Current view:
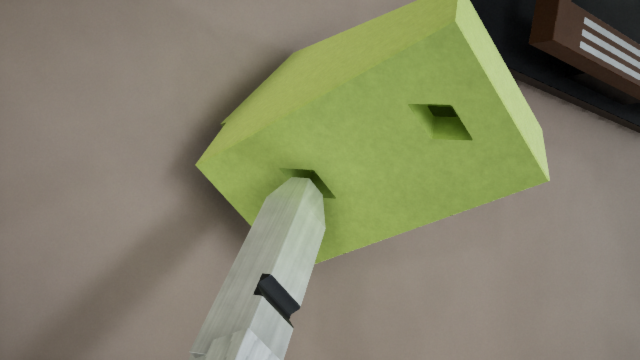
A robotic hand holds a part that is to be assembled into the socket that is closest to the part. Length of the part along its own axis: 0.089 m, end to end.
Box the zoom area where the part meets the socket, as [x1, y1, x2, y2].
[210, 150, 420, 360]
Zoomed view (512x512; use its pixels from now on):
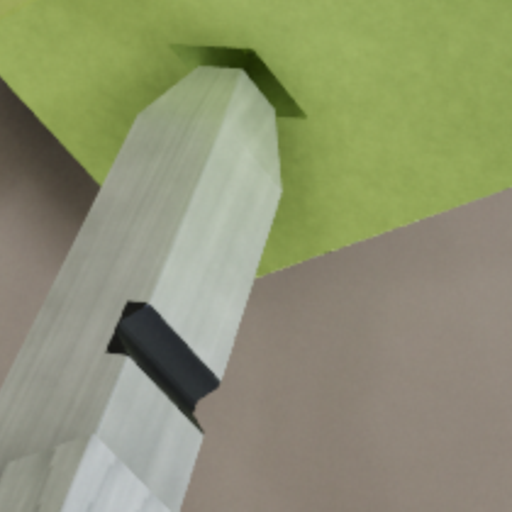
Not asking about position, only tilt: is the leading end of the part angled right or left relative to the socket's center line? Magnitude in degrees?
1° left
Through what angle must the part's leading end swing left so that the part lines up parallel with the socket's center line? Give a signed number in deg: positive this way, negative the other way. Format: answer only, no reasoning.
-1
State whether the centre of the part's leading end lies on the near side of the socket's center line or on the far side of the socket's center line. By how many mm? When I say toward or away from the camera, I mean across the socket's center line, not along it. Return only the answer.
2 mm to the near side
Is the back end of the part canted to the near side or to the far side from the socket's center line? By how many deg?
3° to the near side
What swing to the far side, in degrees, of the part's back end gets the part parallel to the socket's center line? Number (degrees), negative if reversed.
+3
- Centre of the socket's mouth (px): (238, 81)
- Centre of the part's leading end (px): (237, 87)
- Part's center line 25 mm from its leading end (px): (175, 238)
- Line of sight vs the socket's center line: 41°
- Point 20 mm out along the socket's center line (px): (187, 200)
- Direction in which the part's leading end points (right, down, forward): [0.21, -0.56, 0.80]
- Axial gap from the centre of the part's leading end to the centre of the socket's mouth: 3 mm
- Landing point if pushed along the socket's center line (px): (243, 71)
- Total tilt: 3°
